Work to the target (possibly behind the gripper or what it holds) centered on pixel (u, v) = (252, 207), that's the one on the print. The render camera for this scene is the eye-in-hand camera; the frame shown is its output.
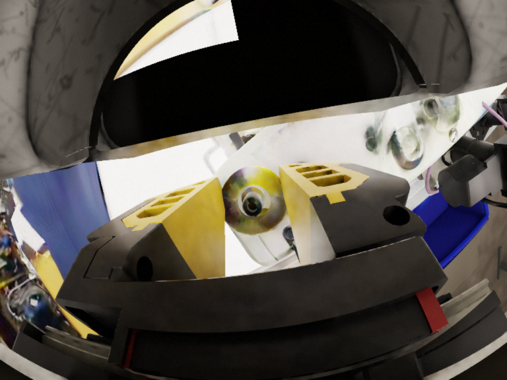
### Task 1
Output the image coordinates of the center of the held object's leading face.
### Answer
(253, 200)

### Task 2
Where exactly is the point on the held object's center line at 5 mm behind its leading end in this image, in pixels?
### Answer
(252, 202)

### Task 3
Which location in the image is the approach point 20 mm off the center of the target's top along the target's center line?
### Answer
(250, 216)

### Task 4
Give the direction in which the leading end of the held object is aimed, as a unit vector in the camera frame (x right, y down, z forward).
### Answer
[0.05, -0.16, 0.99]

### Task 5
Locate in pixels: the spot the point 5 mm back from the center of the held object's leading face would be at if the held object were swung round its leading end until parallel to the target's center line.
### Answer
(252, 202)

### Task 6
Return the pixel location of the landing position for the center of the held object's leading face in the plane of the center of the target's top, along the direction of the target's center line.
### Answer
(253, 199)

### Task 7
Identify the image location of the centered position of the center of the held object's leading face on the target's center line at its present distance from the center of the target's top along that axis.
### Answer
(252, 208)

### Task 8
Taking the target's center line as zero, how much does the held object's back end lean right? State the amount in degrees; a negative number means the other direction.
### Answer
-1

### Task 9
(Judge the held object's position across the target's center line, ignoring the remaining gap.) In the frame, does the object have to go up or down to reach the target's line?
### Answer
It has to go down in the frame.

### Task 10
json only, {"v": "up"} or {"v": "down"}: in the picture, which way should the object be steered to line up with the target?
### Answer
{"v": "down"}
